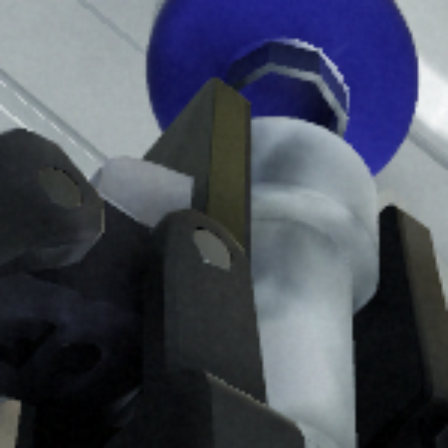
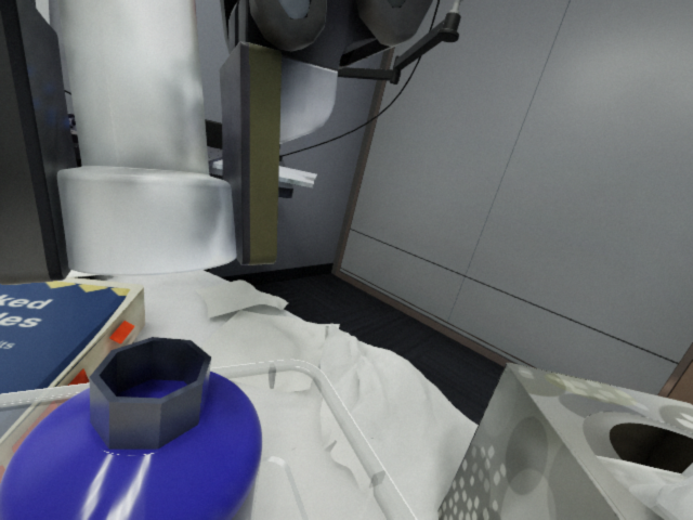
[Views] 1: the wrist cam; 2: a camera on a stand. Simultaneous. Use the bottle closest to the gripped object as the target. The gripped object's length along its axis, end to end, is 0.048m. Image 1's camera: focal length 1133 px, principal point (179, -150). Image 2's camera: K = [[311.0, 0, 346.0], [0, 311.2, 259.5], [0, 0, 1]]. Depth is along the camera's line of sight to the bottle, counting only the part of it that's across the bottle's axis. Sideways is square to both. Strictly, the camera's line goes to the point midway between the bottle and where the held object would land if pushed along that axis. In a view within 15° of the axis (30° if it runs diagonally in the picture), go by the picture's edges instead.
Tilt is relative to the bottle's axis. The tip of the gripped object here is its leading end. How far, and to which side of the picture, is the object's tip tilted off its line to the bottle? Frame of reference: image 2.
6° to the right

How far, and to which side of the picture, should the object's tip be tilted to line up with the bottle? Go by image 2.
6° to the left

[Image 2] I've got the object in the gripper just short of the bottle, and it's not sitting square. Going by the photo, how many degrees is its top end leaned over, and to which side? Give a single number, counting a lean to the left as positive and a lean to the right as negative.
6°

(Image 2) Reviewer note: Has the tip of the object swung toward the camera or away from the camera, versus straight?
The tip has swung 10° toward the camera.

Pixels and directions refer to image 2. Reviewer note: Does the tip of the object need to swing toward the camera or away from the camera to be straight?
The tip needs to swing 10° away from the camera.
